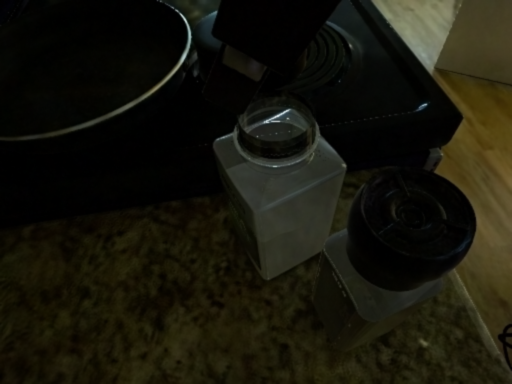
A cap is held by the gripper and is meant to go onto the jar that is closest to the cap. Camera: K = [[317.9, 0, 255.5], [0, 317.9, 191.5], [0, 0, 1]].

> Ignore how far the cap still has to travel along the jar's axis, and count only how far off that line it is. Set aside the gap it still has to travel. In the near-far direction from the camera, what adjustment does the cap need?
Move it farther from the camera.
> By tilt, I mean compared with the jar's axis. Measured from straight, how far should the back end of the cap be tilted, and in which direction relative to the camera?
4.2°, toward the camera
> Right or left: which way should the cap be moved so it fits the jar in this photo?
right
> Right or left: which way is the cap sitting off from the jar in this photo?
left
